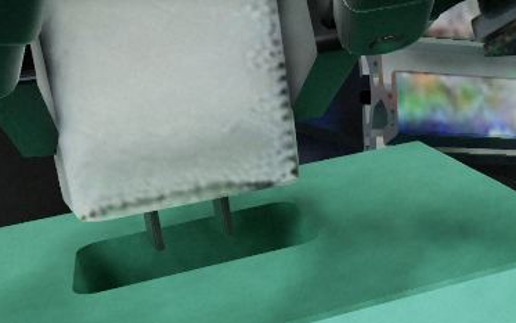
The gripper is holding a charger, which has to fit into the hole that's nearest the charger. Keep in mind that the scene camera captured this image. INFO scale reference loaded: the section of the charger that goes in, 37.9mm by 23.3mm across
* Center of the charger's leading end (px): [191, 239]
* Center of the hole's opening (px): [194, 242]
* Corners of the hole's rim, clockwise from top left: [75, 245], [290, 198], [325, 238], [71, 298]
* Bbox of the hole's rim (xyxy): [71, 198, 325, 298]
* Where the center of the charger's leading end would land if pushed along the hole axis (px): [192, 243]
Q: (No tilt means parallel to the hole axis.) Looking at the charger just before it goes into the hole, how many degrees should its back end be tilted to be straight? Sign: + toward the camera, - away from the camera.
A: +2.8°
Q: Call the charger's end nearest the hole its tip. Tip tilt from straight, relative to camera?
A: 2.8° toward the camera.
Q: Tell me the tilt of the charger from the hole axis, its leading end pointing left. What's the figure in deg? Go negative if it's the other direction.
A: 3.7
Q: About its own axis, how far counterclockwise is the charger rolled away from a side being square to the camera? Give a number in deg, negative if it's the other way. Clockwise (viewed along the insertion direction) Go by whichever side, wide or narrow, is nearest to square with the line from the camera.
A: 14.2
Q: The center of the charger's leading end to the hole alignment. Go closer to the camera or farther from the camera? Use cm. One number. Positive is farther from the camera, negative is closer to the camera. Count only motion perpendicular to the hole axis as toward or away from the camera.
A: 0.04
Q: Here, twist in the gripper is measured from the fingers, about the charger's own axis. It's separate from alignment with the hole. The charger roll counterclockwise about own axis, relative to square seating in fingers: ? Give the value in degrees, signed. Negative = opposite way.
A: 11.0
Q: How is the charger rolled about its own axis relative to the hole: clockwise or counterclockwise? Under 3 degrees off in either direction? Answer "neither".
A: Counterclockwise
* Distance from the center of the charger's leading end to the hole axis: 0.05 cm
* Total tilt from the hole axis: 4.6 degrees
